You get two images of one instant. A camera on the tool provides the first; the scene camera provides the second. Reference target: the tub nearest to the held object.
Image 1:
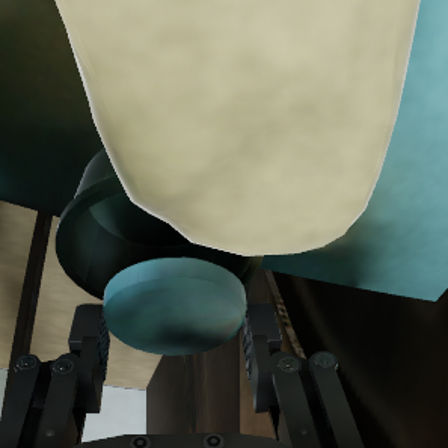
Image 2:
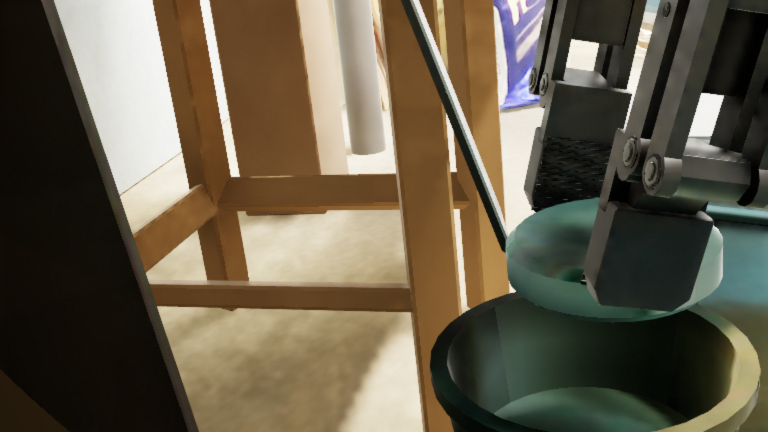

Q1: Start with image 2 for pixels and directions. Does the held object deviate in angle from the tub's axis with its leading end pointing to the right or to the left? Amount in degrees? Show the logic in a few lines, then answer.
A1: Leading end at (611,277)
10 mm back along its center line: (610,234)
If it were straight, that would be at (611,234)
The difference has a component of 0.8 px to the left
At about 4.94 px/mm, that's 0.8 / 4.94 = 0.2 mm
Its tail end leans asin(0.2 / 10) = 1° that way, so its leading end points to the right
=> 1° right
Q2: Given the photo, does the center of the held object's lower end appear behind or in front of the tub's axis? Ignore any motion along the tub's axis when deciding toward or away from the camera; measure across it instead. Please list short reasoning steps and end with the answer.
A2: Image 2: leading end at (611,277), tub at (587,351)
Image 1: leading end at (174,295), tub at (159,254)
Let g be the gap along the axis, d the offset away from image 2's camera, and s the offset to the right in image 2
s ≈ 5.5 mm
In image 2 it looks 15.7 mm out along the axis: 0.86 g + 0.5 d - 0.01 s = 15.7
In image 1 it looks 4.7 mm across the axis (right is positive): -0.97 d + 0.25 s = 4.7
Solving: g = 20.3 mm, d = -3.4 mm
=> in front
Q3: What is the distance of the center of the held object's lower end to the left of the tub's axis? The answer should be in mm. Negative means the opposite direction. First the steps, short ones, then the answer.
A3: Leading end at (611,277), tub at (587,351)
Gap along the axis ≈ 20.2 mm
Pushed straight in, it lands at (612,360)
Its miss has a component of 25.2 px to the right
Scale that way ≈ 4.59 px/mm
Offset = 25.2 / 4.59 = 5.5 mm
=> -5.5
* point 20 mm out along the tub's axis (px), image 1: (159,302)
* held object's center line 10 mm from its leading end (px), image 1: (175,321)
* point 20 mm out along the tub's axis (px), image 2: (585,272)
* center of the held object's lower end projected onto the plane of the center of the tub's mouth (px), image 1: (173,246)
